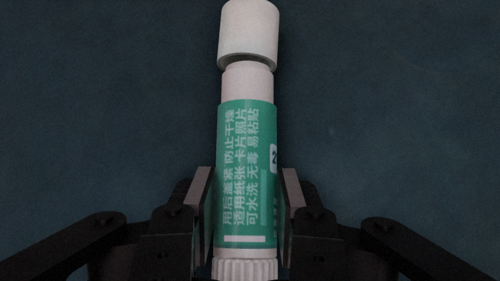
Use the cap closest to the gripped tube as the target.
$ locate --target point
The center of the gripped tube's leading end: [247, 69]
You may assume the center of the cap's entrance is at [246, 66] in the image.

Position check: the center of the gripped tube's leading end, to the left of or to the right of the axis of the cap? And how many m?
Right, 0.0006 m
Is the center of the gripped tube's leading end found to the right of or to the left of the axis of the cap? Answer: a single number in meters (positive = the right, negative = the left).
0.0006
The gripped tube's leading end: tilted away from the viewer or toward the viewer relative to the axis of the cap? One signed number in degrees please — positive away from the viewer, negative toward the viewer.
0
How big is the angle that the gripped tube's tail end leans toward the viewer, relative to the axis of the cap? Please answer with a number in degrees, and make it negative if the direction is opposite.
0
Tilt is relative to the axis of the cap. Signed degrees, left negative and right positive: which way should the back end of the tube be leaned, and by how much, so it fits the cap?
-3°
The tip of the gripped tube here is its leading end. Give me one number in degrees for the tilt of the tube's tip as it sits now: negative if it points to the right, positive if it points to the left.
+3°
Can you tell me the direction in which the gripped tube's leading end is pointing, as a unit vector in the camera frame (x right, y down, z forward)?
[0.01, -0.97, 0.22]
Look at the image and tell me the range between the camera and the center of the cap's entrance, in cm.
16.8 cm
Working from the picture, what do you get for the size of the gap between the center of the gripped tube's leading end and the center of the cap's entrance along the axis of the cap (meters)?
0.0016 m
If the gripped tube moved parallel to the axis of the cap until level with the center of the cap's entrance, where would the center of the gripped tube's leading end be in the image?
[248, 66]
